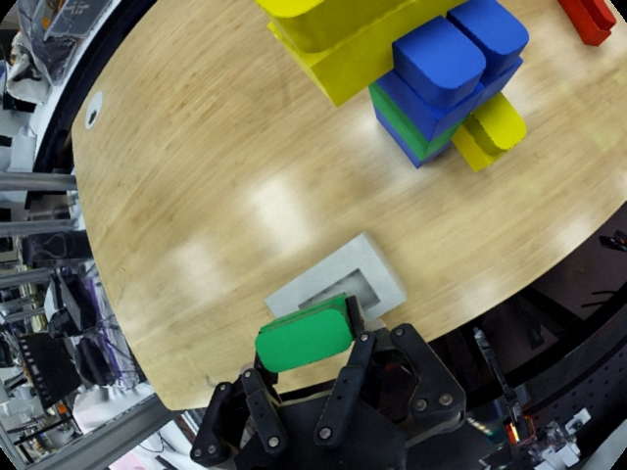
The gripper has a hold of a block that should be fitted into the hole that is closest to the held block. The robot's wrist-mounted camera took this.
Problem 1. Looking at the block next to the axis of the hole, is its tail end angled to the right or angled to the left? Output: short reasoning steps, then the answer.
Leading end at (316, 323)
50 mm back along its center line: (304, 339)
If it were straight, that would be at (293, 352)
The difference has a component of 10.2 px to the right
At about 1.49 px/mm, that's 10.2 / 1.49 = 6.8 mm
Its tail end leans asin(6.8 / 50) = 8° that way, so its leading end points to the left
So: Right
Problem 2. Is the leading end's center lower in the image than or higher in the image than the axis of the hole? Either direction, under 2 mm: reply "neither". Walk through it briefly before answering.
Leading end at (316, 323), hole at (337, 304)
Gap along the axis ≈ 17.7 mm
Pushed straight in, it lands at (323, 315)
Its miss has a component of 12.5 px toward the bottom of the picture
Scale that way ≈ 1.07 px/mm
Offset = 12.5 / 1.07 = 11.7 mm
So: Lower
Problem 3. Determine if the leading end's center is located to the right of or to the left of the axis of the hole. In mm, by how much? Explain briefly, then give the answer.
Leading end at (316, 323), hole at (337, 304)
Gap along the axis ≈ 17.7 mm
Pushed straight in, it lands at (323, 315)
Its miss has a component of 14.3 px to the left
Scale that way ≈ 1.13 px/mm
Offset = 14.3 / 1.13 = 12.7 mm
So: Left, 12.7 mm
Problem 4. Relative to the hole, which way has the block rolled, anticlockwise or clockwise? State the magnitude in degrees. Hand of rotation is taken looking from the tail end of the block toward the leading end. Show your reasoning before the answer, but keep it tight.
Across its leading end, its midline runs from (309, 305) to (324, 340)
Matched to the hole, that would run from (306, 307) to (327, 338)
So it's rolled about 10° clockwise
So: Clockwise, 10 deg
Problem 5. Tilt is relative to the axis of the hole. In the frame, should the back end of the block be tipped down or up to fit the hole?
down
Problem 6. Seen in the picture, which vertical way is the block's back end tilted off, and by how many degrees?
Up, 12°
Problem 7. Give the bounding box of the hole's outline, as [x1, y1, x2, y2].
[297, 267, 381, 336]
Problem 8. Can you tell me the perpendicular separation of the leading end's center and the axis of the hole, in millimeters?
17.3 mm
